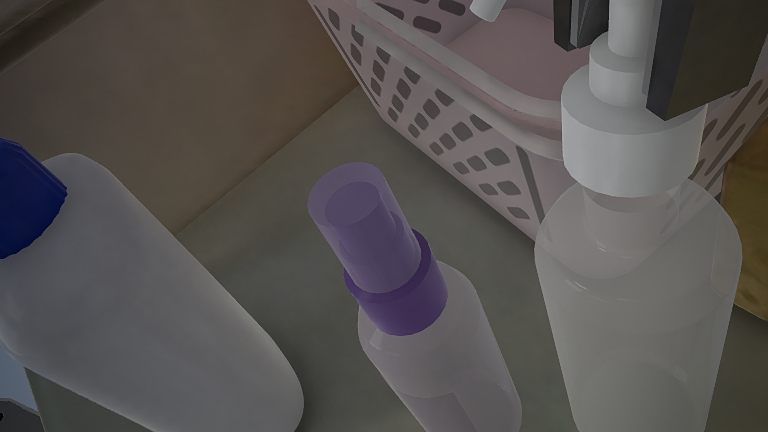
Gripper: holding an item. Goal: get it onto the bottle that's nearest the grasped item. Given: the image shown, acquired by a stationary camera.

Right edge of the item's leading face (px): (698, 152)
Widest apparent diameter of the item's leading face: 135 px
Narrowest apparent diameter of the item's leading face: 85 px
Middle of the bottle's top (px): (631, 215)
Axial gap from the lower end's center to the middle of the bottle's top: 19.3 mm
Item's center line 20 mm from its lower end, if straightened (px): (626, 78)
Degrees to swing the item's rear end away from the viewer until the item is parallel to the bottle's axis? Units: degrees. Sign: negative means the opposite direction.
-6
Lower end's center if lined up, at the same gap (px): (629, 157)
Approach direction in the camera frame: [0.32, 0.60, 0.74]
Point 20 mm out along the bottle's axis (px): (629, 154)
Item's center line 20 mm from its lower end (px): (630, 70)
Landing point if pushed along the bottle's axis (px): (629, 212)
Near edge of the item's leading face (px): (629, 200)
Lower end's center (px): (628, 154)
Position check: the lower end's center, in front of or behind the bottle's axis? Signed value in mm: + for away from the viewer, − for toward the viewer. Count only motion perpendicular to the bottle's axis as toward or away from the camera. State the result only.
0.7
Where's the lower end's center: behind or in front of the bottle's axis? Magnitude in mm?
0.7 mm behind
